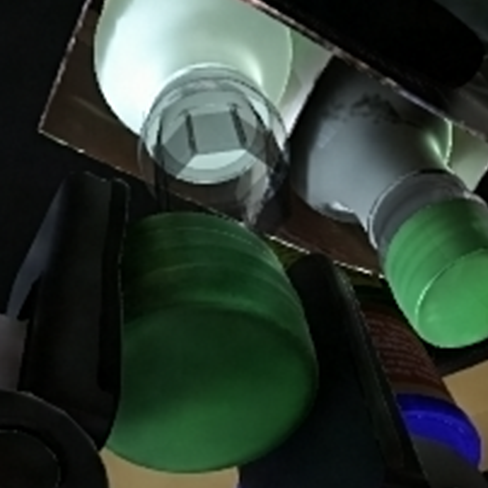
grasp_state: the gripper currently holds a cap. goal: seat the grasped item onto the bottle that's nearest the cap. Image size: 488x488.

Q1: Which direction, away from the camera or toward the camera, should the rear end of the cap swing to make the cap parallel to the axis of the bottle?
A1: away
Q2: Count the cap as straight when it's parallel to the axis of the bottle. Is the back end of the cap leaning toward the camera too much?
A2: Yes
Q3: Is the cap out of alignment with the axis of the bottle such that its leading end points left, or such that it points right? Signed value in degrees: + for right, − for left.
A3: -3
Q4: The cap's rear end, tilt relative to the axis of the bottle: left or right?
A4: right
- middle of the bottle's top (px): (225, 202)
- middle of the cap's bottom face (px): (180, 299)
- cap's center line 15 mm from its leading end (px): (197, 384)
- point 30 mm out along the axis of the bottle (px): (257, 343)
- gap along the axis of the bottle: 21.1 mm
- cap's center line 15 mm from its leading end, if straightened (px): (190, 392)
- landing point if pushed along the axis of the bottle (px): (172, 207)
